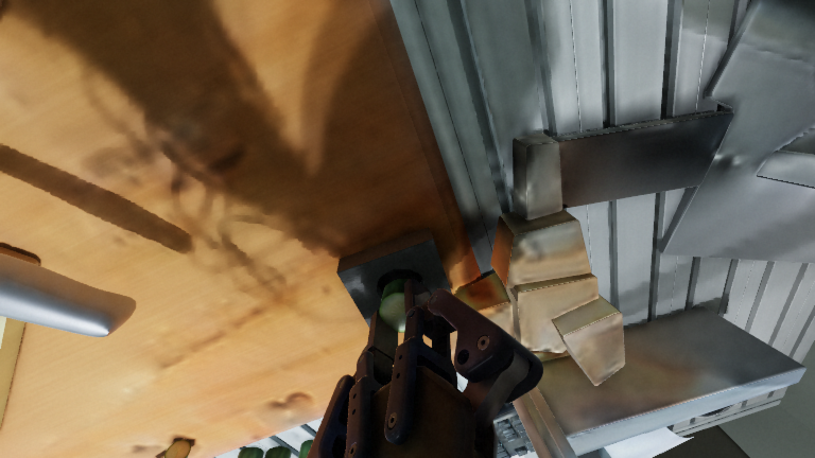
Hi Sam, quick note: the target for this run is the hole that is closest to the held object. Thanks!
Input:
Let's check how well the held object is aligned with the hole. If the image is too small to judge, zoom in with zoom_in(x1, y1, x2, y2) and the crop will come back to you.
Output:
zoom_in(350, 230, 460, 340)
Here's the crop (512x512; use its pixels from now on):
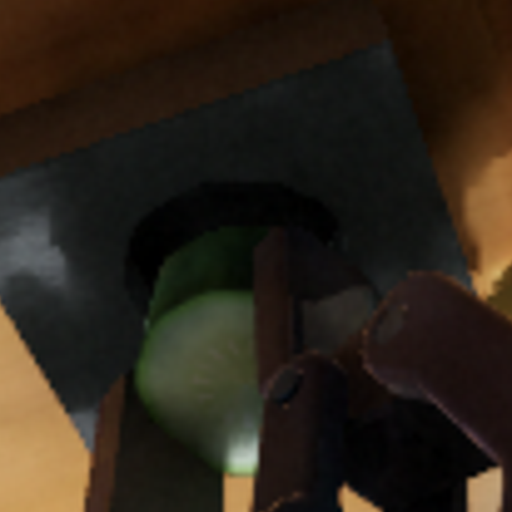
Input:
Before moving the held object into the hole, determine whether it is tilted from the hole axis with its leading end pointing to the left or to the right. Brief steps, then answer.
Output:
Leading end at (251, 315)
10 mm back along its center line: (248, 348)
If it were straight, that would be at (258, 356)
The difference has a component of 8.5 px to the left
At about 5.97 px/mm, that's 8.5 / 5.97 = 1.4 mm
Its back end leans asin(1.4 / 10) = 8° that way, so its leading end points to the right
=> right
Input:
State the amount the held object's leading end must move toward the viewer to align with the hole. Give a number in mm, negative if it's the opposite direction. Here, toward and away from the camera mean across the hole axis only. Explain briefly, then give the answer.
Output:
Leading end at (251, 315), hole at (236, 269)
Gap along the axis ≈ 6.7 mm
Pushed straight in, it lands at (248, 290)
Its miss has a component of 22.2 px away from the viewer
Scale that way ≈ 4.3 px/mm
Offset = 22.2 / 4.3 = 5.2 mm
=> +5.2
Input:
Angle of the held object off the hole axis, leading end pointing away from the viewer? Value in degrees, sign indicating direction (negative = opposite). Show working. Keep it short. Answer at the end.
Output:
Leading end at (251, 315)
10 mm back along its center line: (248, 348)
If it were straight, that would be at (258, 356)
The difference has a component of 8.0 px toward the viewer
At about 4.43 px/mm, that's 8.0 / 4.43 = 1.8 mm
Its back end leans asin(1.8 / 10) = 10° that way, so its leading end points away from the viewer
=> +10
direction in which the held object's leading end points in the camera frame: [0.05, -0.30, 0.95]
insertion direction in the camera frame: [-0.12, -0.45, 0.88]
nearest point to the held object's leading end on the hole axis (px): (239, 294)
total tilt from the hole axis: 13°
